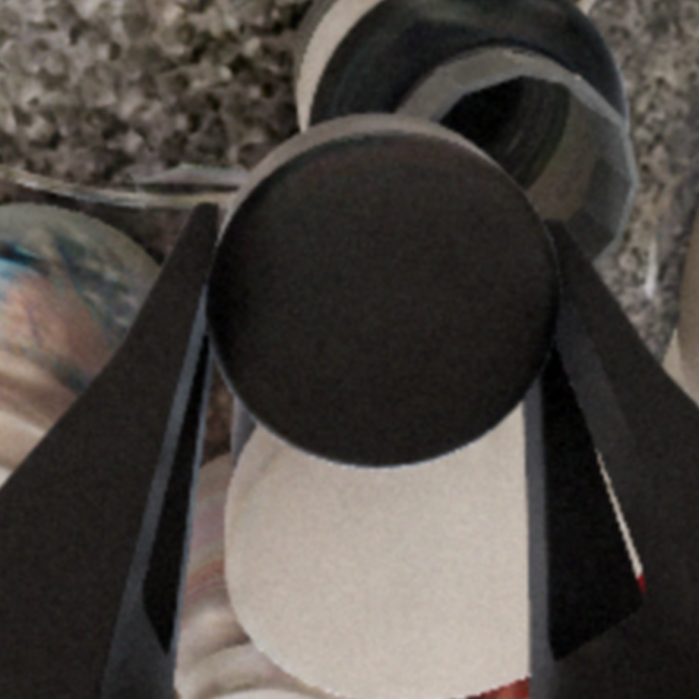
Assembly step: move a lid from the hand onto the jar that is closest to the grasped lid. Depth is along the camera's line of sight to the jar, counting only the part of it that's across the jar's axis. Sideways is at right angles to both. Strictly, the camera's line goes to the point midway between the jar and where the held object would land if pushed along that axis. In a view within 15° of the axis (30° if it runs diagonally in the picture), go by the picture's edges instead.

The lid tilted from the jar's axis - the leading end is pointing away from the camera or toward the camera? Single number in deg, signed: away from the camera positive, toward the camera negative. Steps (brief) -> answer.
Leading end at (375, 269)
20 mm back along its center line: (388, 313)
If it were straight, that would be at (394, 327)
The difference has a component of 14.6 px toward the camera
At about 6.96 px/mm, that's 14.6 / 6.96 = 2.1 mm
Its rear end leans asin(2.1 / 20) = 6° that way, so its leading end points away from the camera
Final answer: 6
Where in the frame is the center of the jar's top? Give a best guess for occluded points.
(521, 192)
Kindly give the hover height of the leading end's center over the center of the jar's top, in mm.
11.9
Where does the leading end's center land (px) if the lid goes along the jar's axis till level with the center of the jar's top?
(365, 241)
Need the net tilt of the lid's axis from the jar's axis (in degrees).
6
